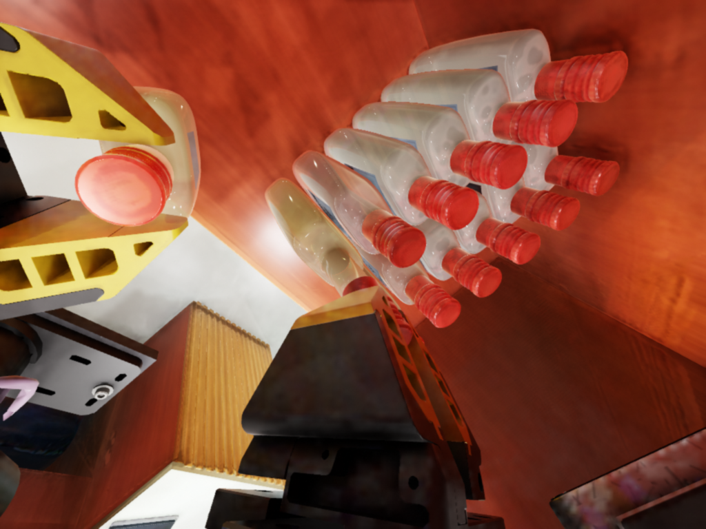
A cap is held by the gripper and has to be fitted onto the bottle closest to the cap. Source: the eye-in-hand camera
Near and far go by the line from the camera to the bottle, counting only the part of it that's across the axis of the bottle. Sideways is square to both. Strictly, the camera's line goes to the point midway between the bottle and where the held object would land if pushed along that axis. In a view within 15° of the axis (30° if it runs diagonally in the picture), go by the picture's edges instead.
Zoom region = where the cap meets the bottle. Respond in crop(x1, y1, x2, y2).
crop(300, 230, 400, 330)
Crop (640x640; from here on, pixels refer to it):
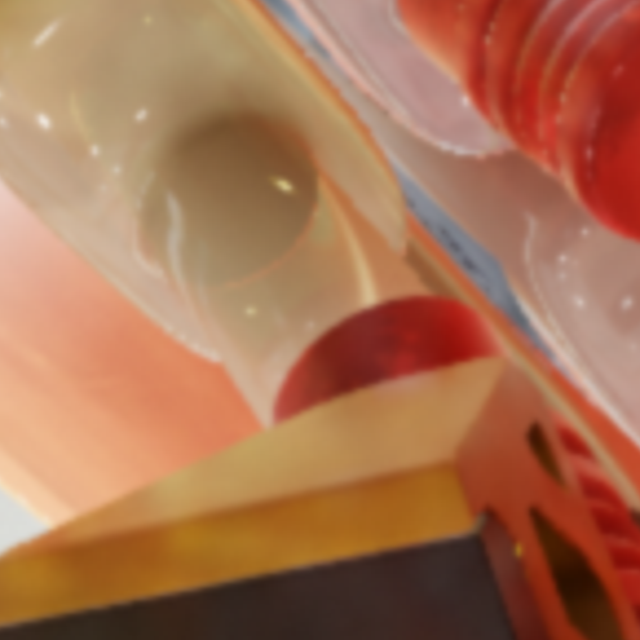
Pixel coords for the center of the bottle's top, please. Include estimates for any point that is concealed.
(354, 368)
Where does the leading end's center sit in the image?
(386, 391)
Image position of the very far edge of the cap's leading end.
(436, 456)
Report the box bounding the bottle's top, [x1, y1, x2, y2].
[253, 273, 451, 457]
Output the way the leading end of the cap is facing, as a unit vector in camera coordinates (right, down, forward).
[-0.35, -0.56, 0.75]
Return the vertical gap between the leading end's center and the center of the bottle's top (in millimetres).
4.0 mm
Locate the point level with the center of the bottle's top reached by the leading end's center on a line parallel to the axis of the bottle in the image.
(367, 366)
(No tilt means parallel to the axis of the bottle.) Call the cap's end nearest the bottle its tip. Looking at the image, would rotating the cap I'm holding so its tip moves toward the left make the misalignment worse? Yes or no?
No
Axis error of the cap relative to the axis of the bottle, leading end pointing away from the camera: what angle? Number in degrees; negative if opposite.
-5
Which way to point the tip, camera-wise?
Away from the camera.
